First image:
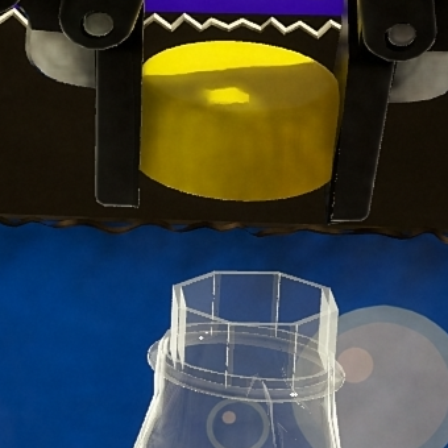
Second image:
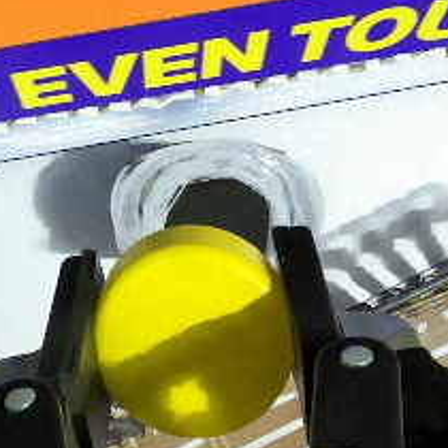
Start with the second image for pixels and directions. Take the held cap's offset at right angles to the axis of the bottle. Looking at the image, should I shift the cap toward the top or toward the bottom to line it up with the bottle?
Shift it toward the top of the image.
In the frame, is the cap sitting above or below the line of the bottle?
Below
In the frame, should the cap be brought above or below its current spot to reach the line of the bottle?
Above
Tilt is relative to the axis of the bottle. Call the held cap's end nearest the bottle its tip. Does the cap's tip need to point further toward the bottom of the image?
Yes
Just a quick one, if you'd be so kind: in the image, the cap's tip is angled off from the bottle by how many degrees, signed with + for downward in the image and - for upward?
-7.3°
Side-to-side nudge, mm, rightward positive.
4.2 mm
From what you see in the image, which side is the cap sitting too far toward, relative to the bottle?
The left
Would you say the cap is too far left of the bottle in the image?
Yes
